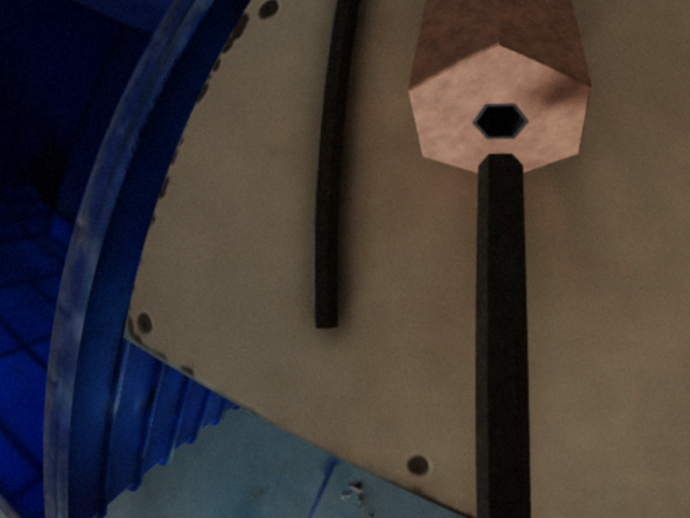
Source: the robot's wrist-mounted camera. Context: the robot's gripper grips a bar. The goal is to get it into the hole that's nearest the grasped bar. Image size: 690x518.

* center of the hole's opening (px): x=500, y=121
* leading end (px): x=500, y=165
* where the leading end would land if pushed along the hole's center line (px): x=499, y=121
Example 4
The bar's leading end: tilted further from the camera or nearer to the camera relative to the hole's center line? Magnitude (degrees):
nearer, 5 degrees
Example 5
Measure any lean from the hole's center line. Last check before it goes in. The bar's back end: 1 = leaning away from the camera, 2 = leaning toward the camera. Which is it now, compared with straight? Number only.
1
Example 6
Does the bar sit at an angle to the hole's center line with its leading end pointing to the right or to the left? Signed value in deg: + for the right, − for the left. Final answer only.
1
